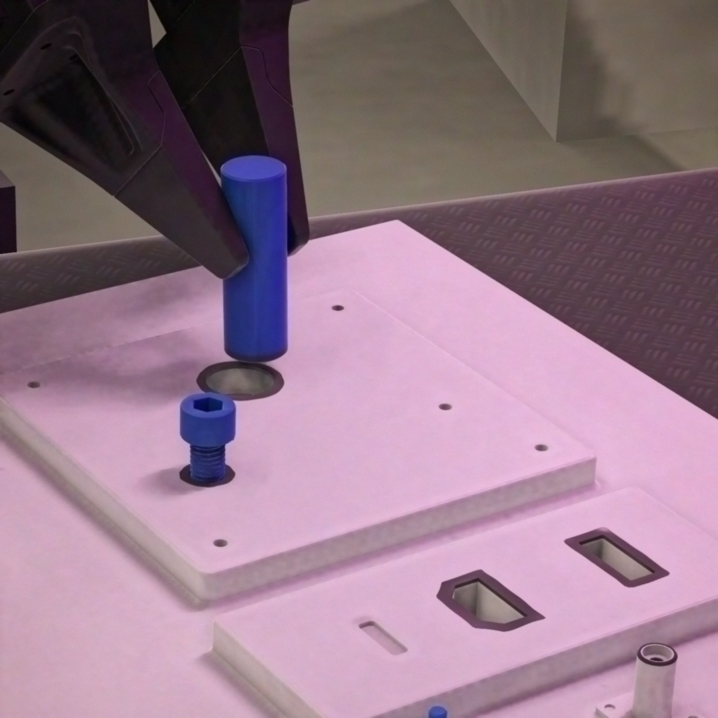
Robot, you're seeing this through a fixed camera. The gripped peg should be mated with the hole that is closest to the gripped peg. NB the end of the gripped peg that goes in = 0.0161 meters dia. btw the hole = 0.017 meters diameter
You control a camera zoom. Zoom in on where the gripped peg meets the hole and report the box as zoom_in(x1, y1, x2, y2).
zoom_in(140, 140, 470, 470)
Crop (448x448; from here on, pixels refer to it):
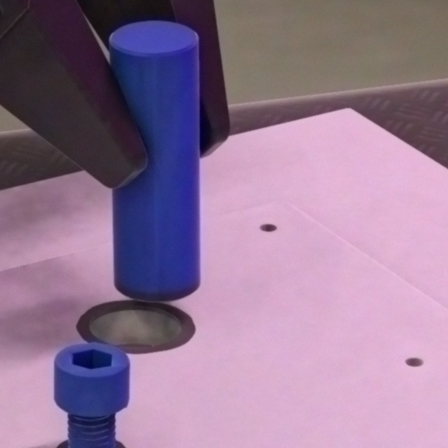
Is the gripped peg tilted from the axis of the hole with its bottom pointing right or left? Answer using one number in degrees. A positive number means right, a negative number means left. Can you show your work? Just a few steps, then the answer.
Bottom at [157, 284]
30 mm back along its center line: [155, 136]
If it were straight, that would be at [160, 136]
The difference has a component of 4.5 px left
At about 5.5 px/mm, that's 4.5 / 5.5 = 0.8 mm
Its upper end leans asin(0.8 / 30) = 2° that way, so its bottom points right
So: +2
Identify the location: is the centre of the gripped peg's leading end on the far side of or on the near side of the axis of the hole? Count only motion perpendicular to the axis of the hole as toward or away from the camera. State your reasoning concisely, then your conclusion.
Bottom at [157, 284], hole at [135, 326]
Gap along the axis ≈ 6.2 mm
Pushed straight in, it lands at [156, 314]
Its miss has a component of 12.6 px to the far side
Scale that way ≈ 2.44 px/mm
Offset = 12.6 / 2.44 = 5.2 mm
So: Far side
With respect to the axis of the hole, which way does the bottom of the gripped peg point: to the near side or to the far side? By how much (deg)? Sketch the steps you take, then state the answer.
If it were straight, the gripped peg would be seen about 64° from end-on
It's seen about 64° from end-on
Its upper end leans 64 - 64 = 0°
So: 0°
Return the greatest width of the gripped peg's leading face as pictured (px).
87
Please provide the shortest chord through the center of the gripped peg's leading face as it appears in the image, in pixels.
38
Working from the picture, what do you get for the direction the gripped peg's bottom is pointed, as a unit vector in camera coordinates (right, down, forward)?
[-0.01, 0.89, 0.45]
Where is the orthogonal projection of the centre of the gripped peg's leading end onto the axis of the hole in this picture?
[135, 296]
